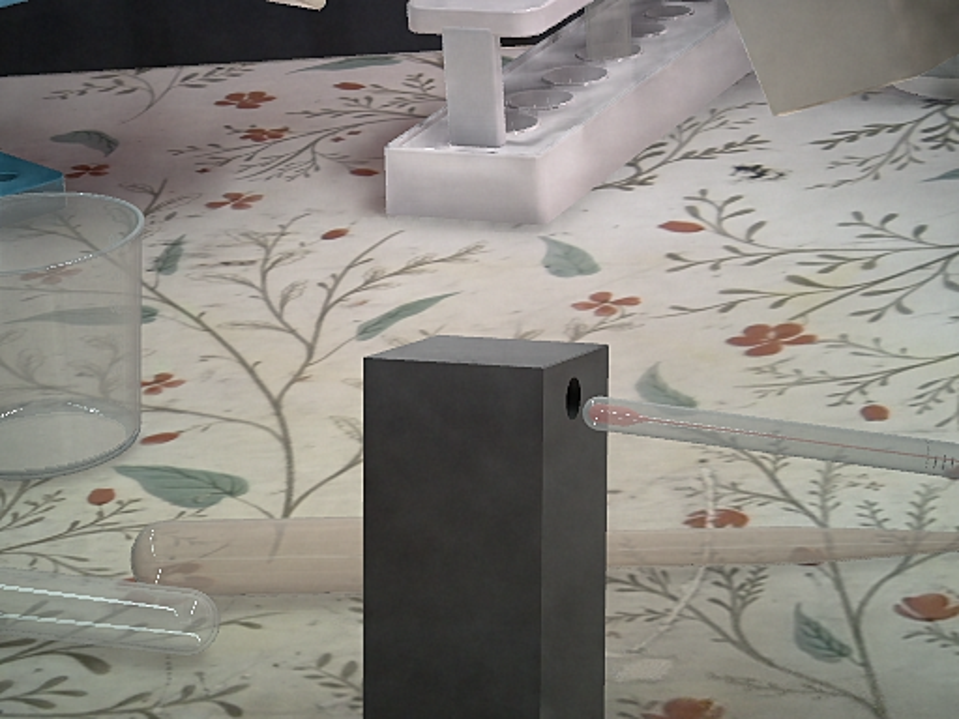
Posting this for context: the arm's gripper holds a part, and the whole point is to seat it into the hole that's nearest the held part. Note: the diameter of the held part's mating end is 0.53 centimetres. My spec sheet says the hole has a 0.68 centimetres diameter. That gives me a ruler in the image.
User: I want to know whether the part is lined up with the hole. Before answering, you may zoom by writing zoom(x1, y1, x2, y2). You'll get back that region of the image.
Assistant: zoom(510, 270, 800, 560)
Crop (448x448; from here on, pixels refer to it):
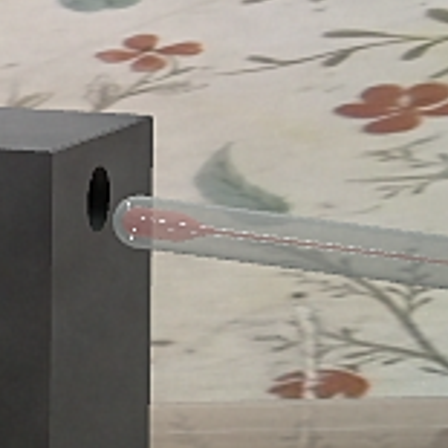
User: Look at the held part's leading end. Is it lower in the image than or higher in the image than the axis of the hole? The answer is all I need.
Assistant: lower
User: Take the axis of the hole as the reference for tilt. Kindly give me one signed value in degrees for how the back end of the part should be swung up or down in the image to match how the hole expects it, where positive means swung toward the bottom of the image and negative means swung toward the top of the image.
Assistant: -4°
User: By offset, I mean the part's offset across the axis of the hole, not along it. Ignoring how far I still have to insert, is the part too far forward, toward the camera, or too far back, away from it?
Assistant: It's too far forward.
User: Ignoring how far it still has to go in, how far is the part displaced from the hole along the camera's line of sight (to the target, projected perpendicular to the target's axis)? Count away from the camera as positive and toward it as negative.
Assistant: -4.7 mm
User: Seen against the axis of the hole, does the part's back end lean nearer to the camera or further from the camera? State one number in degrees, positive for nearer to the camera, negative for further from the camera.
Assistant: -2
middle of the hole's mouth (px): (98, 199)
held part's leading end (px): (114, 218)
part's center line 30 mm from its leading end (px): (402, 256)
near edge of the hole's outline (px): (87, 198)
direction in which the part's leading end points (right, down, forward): [-0.94, -0.12, 0.32]
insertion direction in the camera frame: [-0.93, -0.05, 0.36]
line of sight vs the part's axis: 73°
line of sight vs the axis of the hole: 71°
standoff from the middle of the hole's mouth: 3.4 mm
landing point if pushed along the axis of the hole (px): (82, 216)
